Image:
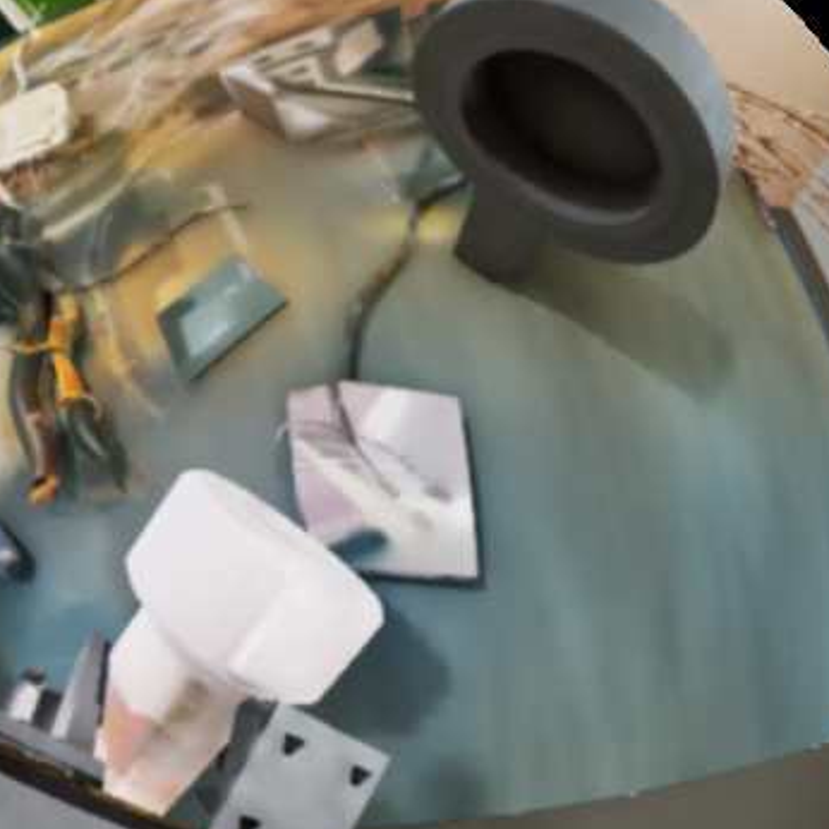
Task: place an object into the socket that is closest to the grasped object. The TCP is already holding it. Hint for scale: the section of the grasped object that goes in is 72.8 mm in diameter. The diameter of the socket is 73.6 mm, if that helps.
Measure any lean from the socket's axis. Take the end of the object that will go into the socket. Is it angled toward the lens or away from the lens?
Toward the lens
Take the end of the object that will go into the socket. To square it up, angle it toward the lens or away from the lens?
Away from the lens
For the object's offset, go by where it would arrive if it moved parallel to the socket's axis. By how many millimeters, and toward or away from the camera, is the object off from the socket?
16.5 mm away from the camera.
